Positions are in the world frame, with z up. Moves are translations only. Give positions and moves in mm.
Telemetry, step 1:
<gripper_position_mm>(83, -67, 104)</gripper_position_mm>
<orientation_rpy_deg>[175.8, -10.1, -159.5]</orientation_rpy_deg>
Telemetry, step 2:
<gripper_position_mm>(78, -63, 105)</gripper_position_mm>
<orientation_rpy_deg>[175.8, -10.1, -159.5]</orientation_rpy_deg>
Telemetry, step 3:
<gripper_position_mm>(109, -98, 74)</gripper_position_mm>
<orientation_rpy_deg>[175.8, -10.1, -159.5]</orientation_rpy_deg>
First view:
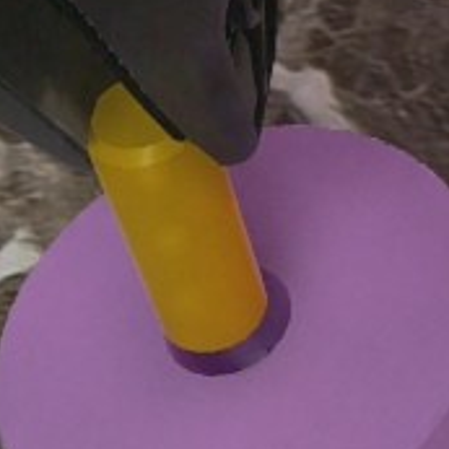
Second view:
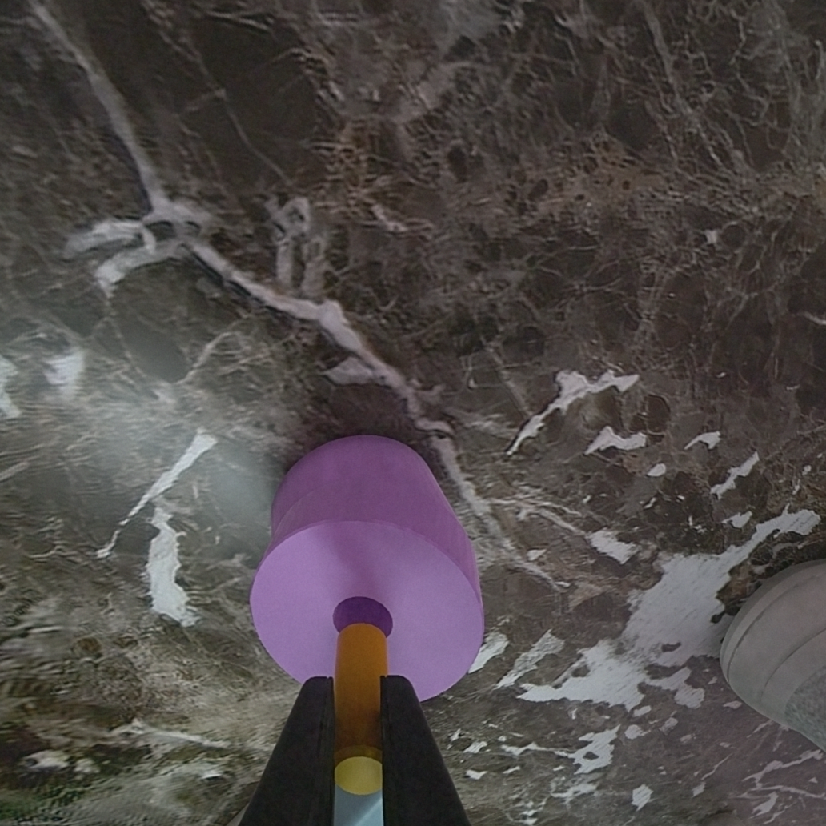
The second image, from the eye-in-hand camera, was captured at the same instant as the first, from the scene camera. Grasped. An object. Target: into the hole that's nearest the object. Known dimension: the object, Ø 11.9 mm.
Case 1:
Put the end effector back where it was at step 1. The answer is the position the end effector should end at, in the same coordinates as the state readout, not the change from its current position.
(83, -67, 104)
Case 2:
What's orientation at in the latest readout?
[175.8, -10.1, -159.5]
